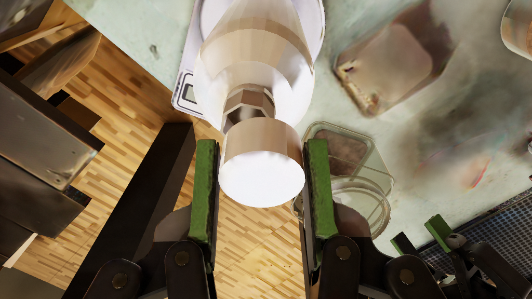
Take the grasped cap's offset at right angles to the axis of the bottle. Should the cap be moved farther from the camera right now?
Yes
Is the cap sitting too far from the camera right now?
No
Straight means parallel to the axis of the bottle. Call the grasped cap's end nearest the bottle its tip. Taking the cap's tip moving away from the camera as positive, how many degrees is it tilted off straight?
-12°
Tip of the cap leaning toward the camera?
Yes
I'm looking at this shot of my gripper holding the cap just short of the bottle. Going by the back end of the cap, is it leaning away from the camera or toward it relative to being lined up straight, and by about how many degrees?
Away from the camera, 12°
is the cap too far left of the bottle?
no
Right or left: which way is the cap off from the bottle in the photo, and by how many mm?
Right, 7.7 mm
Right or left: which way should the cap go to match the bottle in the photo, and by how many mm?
Left, 7.7 mm
